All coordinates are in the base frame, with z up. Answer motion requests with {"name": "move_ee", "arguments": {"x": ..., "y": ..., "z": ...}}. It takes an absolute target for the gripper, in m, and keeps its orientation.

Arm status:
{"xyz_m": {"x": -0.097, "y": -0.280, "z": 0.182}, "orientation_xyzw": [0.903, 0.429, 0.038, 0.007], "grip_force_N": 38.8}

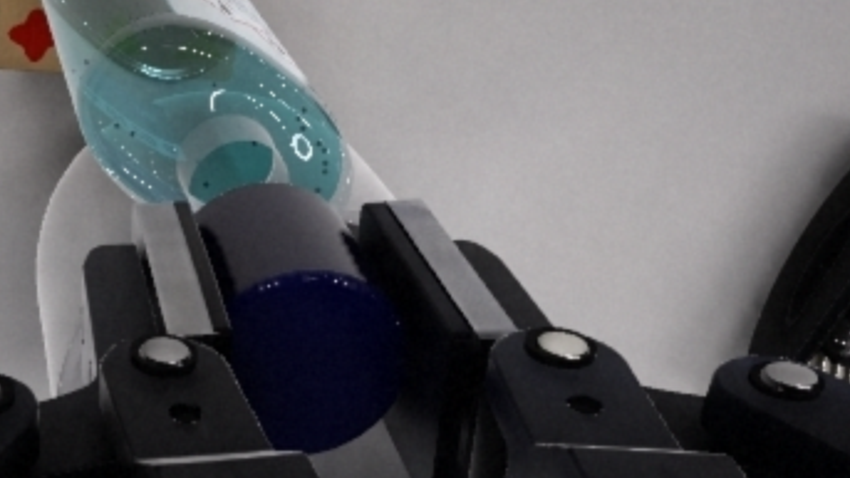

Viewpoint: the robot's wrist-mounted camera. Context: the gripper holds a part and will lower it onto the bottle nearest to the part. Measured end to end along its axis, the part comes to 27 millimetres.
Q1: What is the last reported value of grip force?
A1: 38.8 N
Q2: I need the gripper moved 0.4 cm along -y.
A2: {"name": "move_ee", "arguments": {"x": -0.097, "y": -0.284, "z": 0.182}}
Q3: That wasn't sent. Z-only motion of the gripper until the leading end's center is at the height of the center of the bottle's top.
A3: {"name": "move_ee", "arguments": {"x": -0.097, "y": -0.280, "z": 0.145}}
